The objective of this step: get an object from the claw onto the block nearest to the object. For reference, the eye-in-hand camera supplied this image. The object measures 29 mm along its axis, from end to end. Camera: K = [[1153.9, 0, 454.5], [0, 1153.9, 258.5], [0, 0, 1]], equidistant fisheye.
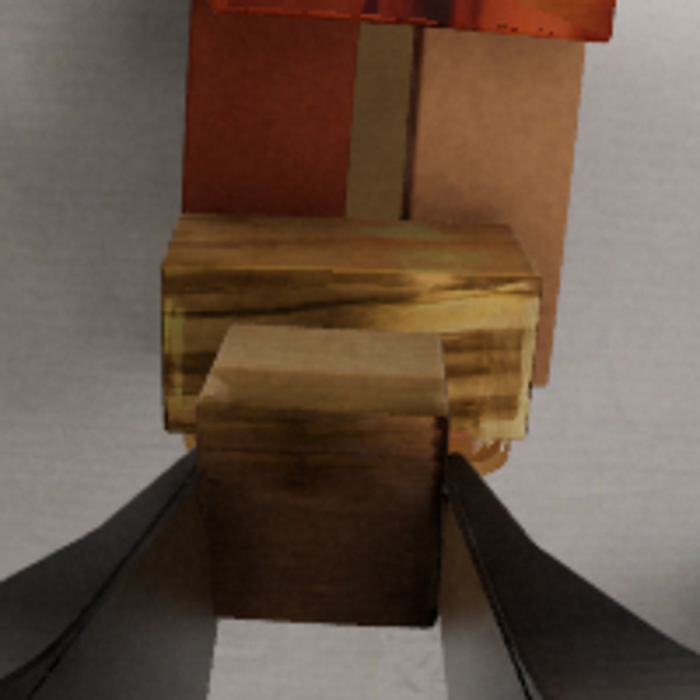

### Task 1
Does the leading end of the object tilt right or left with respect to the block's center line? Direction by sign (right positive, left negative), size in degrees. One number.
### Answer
5
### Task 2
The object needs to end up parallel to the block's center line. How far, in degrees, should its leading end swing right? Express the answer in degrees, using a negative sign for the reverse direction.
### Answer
-5
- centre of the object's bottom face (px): (332, 425)
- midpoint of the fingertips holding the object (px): (323, 444)
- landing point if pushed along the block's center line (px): (328, 365)
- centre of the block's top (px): (350, 357)
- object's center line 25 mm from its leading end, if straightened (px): (339, 516)
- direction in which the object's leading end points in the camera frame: [-0.05, -0.26, 0.96]
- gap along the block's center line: 21.3 mm
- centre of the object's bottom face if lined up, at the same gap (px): (356, 417)
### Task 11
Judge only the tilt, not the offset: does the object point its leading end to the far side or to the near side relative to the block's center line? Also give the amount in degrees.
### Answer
far side, 3°
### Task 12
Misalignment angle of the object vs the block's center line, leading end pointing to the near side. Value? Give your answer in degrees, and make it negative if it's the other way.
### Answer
-3
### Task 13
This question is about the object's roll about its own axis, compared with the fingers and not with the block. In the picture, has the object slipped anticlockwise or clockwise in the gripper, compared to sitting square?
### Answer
clockwise
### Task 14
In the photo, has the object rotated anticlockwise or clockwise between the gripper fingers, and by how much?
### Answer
It has rotated 2° clockwise between the fingers.
